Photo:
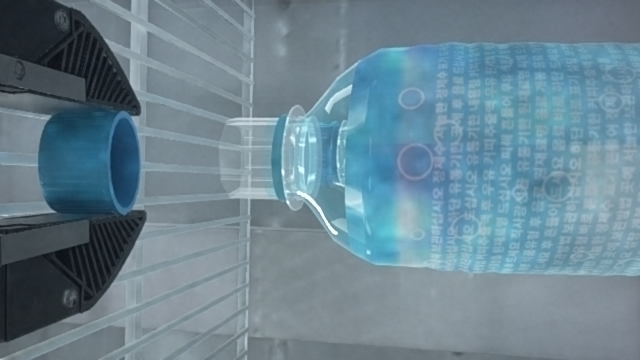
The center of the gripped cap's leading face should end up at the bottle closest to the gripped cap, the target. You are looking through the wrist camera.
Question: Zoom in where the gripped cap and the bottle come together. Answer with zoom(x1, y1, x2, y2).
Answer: zoom(20, 70, 300, 350)
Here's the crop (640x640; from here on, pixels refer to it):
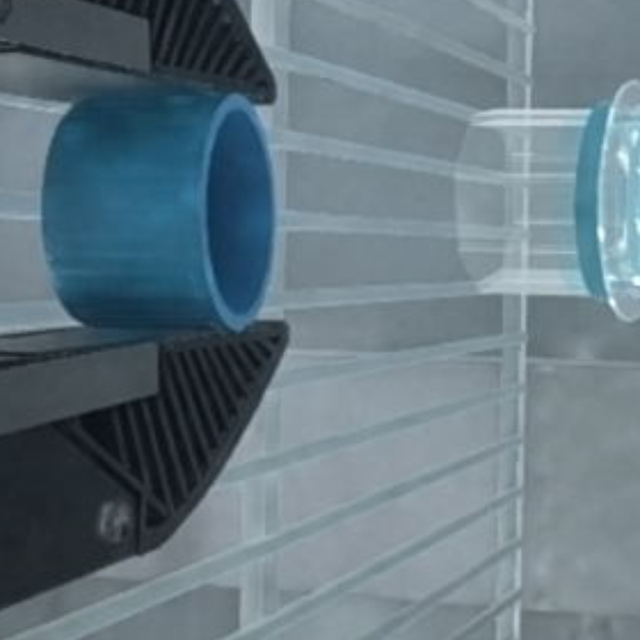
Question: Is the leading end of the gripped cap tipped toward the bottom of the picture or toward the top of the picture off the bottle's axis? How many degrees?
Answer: 1 degree up
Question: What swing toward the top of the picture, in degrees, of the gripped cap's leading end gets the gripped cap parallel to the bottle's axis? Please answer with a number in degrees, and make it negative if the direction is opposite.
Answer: -1
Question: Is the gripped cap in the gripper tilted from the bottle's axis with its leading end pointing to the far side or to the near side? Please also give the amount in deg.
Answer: 13 degrees to the far side
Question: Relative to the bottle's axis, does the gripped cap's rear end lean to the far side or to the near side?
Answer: near side
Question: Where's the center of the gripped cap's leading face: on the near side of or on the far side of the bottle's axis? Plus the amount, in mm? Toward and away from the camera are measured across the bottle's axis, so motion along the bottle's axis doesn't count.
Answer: 12.7 mm to the near side
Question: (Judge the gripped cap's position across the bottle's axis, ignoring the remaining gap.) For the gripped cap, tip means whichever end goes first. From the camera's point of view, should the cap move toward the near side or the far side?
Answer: Toward the far side.
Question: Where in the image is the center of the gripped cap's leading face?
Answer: (242, 212)
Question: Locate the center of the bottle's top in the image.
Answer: (487, 199)
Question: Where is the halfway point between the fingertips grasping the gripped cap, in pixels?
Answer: (195, 213)
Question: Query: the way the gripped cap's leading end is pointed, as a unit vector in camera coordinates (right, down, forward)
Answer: [1.00, -0.01, 0.03]
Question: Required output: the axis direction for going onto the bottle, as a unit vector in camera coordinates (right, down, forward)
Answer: [0.98, 0.02, -0.20]
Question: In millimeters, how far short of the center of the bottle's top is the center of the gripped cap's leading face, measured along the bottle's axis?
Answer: 29.7 mm
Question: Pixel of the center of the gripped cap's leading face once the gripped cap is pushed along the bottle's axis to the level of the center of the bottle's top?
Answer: (452, 216)
